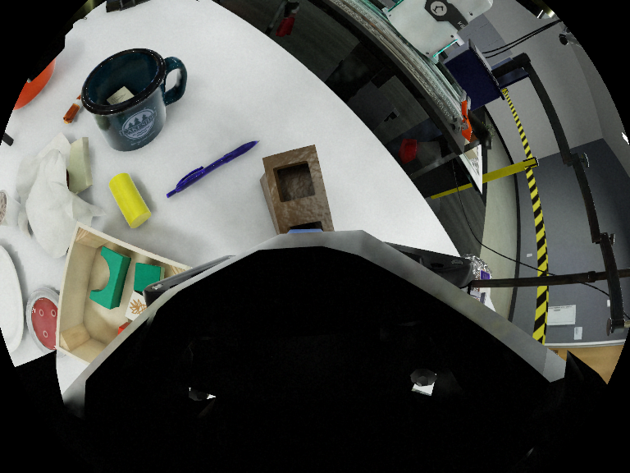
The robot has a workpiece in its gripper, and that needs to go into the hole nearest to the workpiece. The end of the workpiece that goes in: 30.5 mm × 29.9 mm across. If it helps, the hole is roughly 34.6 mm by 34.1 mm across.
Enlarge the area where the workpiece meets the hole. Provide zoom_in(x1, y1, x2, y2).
zoom_in(260, 180, 360, 280)
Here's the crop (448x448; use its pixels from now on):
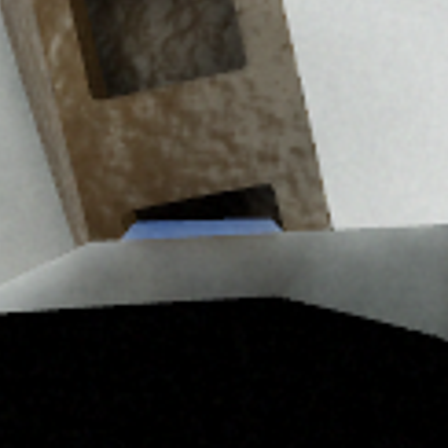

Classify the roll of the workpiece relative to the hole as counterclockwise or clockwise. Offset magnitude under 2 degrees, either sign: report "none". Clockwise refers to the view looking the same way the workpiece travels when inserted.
clockwise

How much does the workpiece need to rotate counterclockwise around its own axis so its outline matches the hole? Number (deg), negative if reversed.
+10

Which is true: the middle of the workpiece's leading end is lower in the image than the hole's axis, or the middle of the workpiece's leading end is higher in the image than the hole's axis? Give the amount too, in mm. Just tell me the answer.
2 mm lower

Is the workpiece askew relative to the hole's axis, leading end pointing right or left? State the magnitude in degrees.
5 degrees left

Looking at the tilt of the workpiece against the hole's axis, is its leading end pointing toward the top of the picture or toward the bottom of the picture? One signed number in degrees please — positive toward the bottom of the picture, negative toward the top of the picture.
+5
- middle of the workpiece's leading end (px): (206, 293)
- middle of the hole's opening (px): (214, 273)
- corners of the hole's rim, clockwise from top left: (119, 213), (273, 179), (307, 332), (157, 363)
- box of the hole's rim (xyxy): [119, 179, 307, 363]
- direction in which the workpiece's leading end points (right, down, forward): [-0.03, -0.10, 0.99]

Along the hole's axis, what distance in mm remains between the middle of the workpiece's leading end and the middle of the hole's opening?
Unclear from nearly end-on: roughly 0 to 18 mm. A look from the side would help.
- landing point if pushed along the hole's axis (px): (211, 280)
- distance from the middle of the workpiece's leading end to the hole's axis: 2 mm
